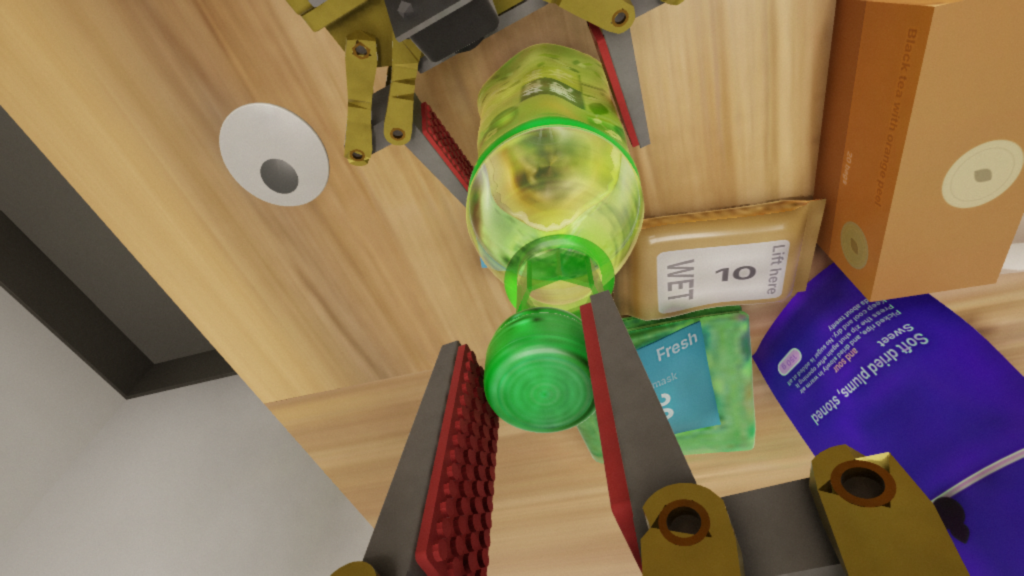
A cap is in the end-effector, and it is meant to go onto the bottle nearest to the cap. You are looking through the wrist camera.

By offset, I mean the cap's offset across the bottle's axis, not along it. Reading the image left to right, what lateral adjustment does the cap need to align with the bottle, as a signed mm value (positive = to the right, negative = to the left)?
+6 mm
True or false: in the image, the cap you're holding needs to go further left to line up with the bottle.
False
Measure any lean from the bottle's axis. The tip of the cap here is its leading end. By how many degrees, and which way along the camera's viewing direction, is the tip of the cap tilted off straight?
5° away from the camera
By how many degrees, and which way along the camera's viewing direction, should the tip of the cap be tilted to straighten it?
5° toward the camera
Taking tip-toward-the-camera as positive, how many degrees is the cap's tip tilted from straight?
-5 degrees
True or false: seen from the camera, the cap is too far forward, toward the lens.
False
